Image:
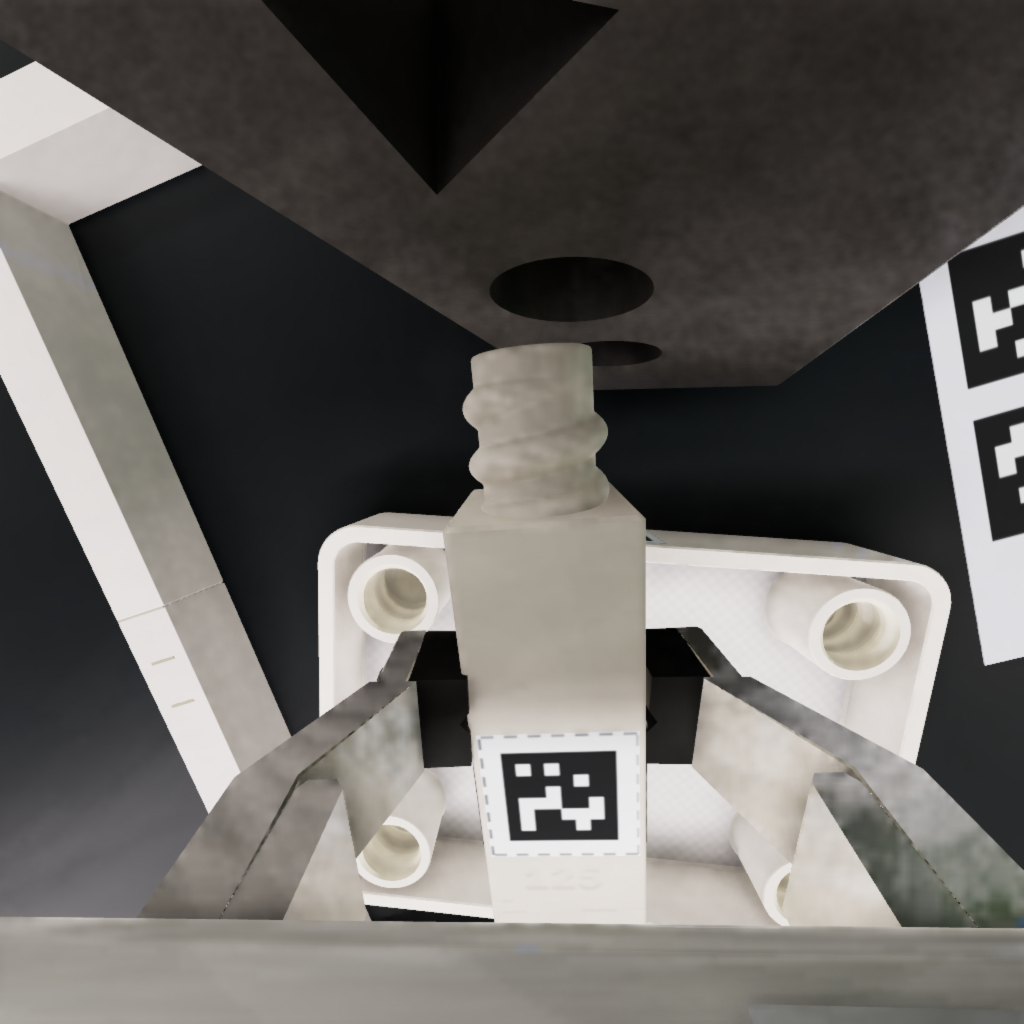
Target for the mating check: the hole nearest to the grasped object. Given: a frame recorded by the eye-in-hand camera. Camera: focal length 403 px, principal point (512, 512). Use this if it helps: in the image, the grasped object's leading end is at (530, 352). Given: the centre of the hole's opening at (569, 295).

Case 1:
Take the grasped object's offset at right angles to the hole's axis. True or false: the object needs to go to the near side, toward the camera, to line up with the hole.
True
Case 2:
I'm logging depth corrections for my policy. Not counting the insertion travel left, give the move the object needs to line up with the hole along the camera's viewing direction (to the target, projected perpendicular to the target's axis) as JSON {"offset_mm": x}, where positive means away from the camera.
{"offset_mm": -1.8}
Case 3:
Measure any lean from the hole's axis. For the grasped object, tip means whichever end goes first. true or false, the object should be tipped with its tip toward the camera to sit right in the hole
false
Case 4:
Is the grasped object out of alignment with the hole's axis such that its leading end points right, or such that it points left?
Left
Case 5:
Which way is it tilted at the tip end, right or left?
left
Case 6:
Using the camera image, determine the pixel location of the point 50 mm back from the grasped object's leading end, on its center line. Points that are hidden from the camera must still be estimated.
(548, 623)
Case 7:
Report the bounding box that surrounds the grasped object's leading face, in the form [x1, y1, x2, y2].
[470, 341, 591, 361]
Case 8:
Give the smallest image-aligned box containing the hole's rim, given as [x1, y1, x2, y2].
[489, 256, 654, 321]
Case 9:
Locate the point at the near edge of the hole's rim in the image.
(575, 256)
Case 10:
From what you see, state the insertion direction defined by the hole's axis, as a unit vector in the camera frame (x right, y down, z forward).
[0.03, -0.99, -0.14]
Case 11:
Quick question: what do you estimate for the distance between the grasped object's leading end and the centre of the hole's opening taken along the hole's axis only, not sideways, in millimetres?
8.3 mm
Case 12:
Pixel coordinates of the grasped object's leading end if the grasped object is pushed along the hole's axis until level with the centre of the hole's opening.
(532, 299)
